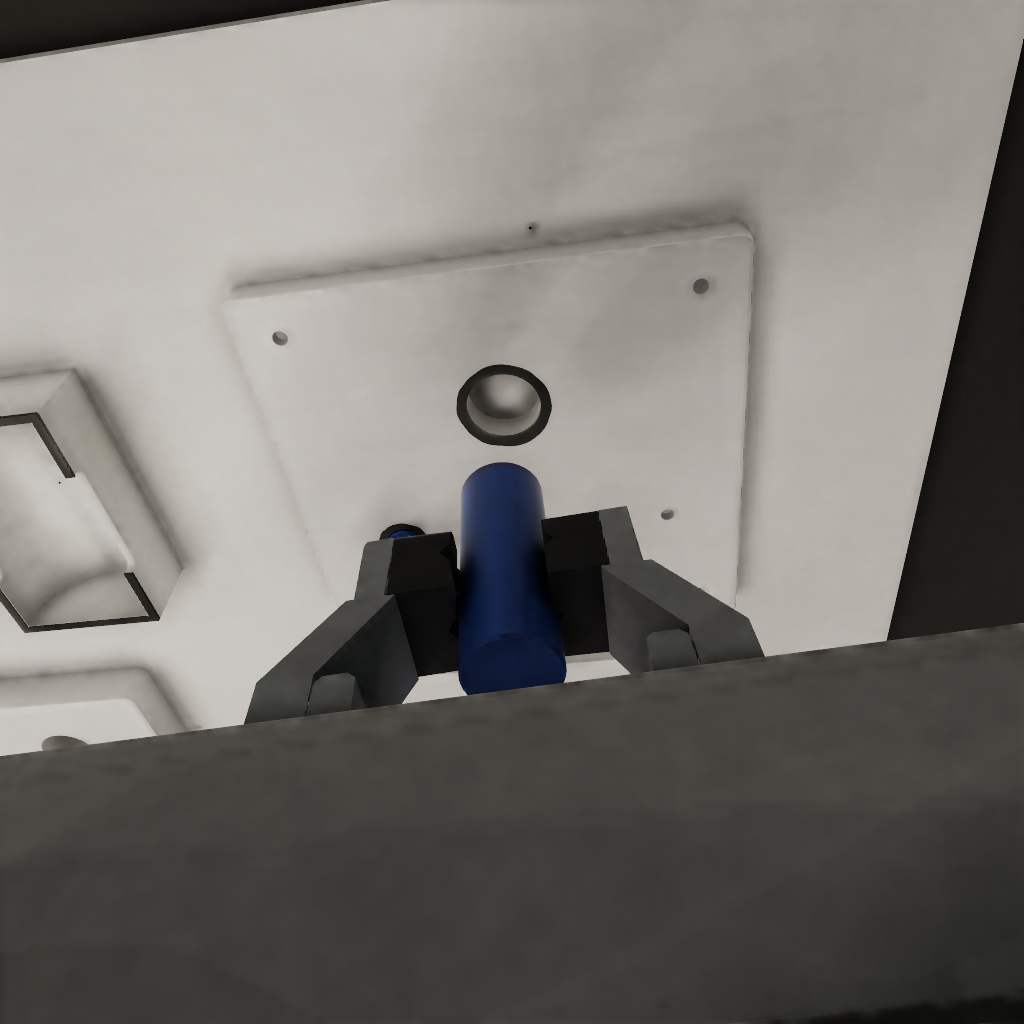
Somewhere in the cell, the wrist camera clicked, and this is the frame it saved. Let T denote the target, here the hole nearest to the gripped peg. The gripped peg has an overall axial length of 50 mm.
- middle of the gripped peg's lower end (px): (501, 495)
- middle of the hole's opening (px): (503, 406)
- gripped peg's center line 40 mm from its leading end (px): (509, 632)
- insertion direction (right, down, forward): [0.01, -0.64, 0.77]
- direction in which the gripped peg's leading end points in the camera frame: [-0.04, -0.56, 0.83]
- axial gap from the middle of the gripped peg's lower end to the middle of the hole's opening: 33.1 mm
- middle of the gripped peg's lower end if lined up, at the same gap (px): (501, 496)
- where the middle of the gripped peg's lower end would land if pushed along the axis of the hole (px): (504, 406)
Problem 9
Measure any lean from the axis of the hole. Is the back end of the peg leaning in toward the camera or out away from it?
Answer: toward
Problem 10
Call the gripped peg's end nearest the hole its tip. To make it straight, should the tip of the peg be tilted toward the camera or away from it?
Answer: The tip should be tilted 6° toward the camera.
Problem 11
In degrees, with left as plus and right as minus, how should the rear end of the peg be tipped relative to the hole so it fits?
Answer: +3°
